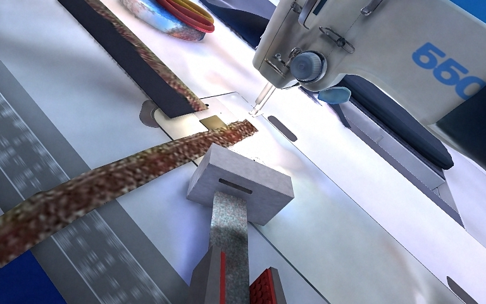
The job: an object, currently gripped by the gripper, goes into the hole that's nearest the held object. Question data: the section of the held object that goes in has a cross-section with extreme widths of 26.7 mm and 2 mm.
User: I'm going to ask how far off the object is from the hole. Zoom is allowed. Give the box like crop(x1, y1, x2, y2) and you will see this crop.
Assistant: crop(120, 104, 320, 304)
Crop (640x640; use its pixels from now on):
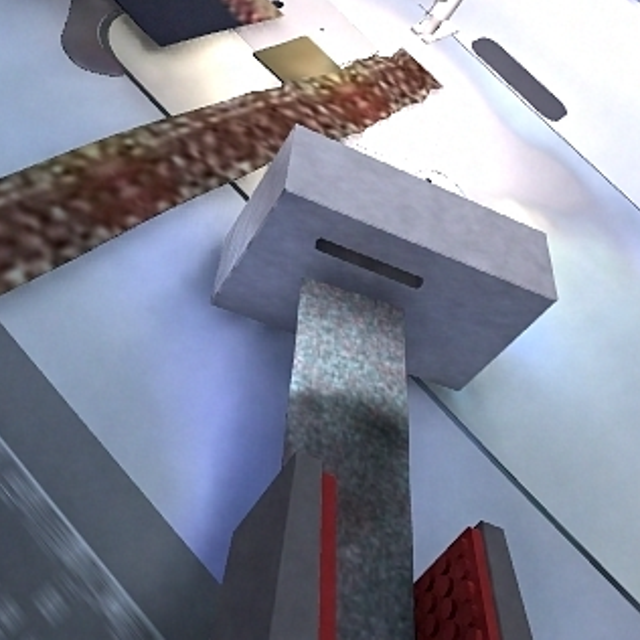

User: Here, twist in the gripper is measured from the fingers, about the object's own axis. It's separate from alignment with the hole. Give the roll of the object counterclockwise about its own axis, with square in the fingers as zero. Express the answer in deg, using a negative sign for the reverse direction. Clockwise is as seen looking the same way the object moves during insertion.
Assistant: +6

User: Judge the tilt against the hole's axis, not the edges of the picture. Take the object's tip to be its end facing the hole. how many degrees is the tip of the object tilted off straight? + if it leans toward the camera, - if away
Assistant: -3°

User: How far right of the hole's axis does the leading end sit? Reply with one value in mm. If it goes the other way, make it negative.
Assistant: -3

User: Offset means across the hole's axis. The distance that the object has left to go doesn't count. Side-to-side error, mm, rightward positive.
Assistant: -3 mm

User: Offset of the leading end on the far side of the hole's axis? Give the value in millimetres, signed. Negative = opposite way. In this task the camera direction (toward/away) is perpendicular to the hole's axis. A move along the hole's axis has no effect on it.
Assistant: +6

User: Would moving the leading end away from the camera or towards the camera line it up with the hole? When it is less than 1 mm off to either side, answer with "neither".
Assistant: Towards

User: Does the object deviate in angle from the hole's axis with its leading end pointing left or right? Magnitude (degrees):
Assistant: 1° left

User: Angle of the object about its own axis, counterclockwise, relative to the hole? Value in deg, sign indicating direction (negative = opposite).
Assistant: +4

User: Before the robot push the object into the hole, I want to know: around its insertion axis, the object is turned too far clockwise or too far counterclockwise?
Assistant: Too far counterclockwise
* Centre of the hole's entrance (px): (370, 264)
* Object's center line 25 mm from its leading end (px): (350, 380)
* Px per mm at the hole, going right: 4.2
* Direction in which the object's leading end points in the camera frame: [-0.01, -0.59, 0.81]
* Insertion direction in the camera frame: [0.01, -0.64, 0.77]
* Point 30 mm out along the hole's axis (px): (365, 371)
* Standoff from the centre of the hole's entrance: 5 mm
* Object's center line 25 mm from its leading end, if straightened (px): (348, 384)
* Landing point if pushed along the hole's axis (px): (354, 279)
